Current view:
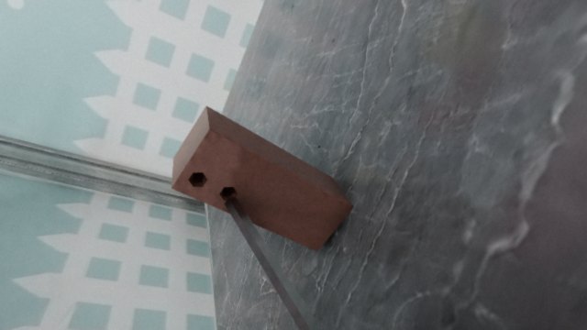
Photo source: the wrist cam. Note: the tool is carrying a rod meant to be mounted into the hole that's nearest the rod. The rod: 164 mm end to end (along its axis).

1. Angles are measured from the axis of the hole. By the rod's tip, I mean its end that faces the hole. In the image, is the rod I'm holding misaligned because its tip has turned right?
No

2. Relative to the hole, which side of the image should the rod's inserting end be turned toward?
Right

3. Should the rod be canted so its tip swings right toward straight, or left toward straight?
Right

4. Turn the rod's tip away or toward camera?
away

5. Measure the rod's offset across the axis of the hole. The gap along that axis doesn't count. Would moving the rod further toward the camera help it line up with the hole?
Yes
